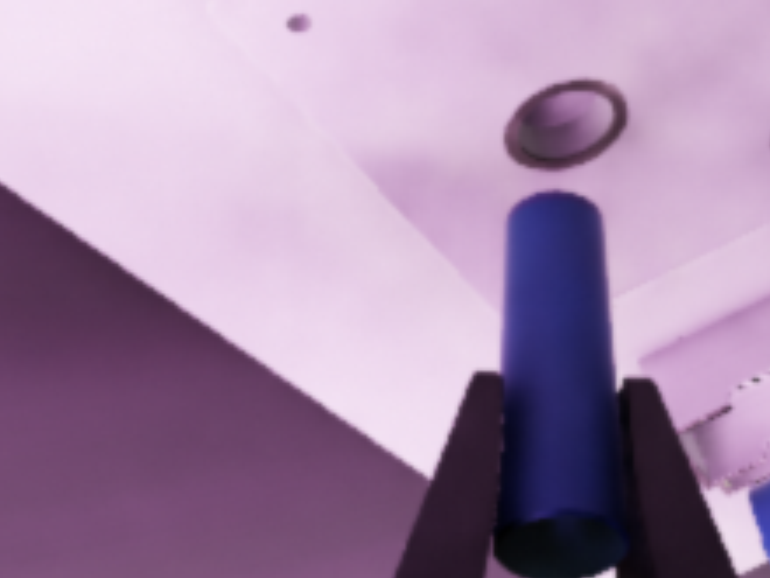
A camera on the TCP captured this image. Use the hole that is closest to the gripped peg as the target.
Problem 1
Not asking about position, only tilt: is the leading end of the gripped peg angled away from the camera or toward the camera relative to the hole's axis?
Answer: away
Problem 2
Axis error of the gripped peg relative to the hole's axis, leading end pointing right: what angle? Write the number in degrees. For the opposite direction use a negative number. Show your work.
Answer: Leading end at [554, 223]
30 mm back along its center line: [558, 395]
If it were straight, that would be at [609, 400]
The difference has a component of 45.3 px left
At about 7.42 px/mm, that's 45.3 / 7.42 = 6.1 mm
Its tail end leans asin(6.1 / 30) = 12° that way, so its leading end points right
So: 12
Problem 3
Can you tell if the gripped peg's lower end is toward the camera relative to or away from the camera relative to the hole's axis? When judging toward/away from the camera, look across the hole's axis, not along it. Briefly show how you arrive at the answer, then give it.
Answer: Leading end at [554, 223], hole at [566, 127]
Gap along the axis ≈ 13.8 mm
Pushed straight in, it lands at [534, 159]
Its miss has a component of 19.6 px away from the camera
Scale that way ≈ 3.77 px/mm
Offset = 19.6 / 3.77 = 5.2 mm
So: away
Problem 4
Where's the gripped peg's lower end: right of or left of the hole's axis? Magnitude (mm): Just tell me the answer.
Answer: left, 6.9 mm
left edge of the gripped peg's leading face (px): [506, 232]
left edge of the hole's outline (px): [518, 144]
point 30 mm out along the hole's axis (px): [620, 277]
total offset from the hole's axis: 8.6 mm
